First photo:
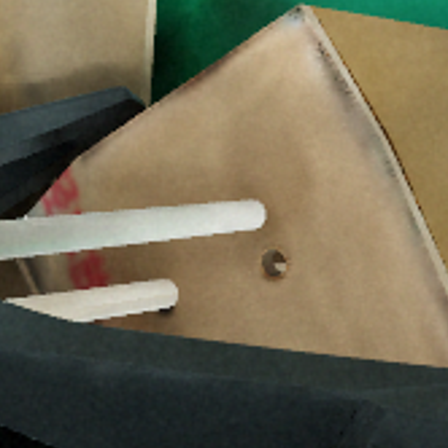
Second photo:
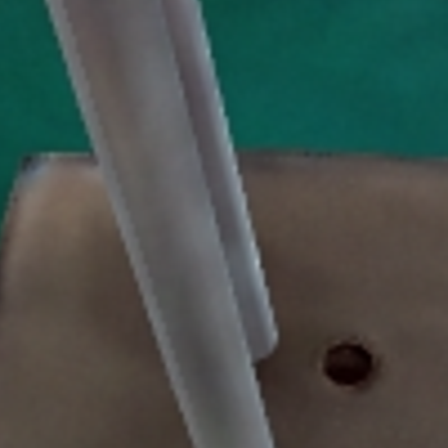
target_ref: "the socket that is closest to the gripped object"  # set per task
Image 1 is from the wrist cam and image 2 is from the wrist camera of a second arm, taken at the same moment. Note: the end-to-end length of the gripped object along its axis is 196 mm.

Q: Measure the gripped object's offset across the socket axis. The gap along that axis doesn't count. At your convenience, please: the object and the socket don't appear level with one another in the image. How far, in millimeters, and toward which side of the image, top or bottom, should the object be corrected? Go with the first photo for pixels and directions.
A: Toward the bottom, 8.5 mm
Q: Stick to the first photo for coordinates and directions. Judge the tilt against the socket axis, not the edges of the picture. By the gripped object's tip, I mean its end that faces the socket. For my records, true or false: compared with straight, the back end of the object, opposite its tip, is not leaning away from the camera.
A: False
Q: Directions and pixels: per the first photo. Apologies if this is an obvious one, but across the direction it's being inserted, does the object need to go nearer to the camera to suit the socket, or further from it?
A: nearer
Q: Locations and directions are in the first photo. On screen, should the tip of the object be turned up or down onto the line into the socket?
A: up
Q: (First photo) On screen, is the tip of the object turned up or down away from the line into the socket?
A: down
